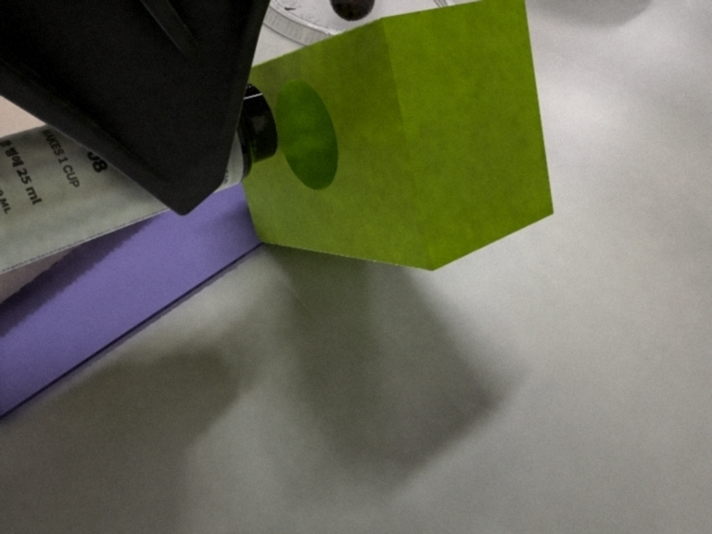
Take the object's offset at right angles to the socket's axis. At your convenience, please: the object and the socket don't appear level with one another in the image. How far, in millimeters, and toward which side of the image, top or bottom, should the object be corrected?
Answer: Toward the bottom, 6.5 mm
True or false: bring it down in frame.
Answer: True
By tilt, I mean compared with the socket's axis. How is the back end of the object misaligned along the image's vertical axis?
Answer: Tilted down
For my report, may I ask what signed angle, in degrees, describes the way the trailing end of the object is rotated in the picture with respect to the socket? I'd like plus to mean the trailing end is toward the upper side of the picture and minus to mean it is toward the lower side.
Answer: -3.6°
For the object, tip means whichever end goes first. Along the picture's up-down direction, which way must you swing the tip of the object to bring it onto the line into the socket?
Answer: Downward
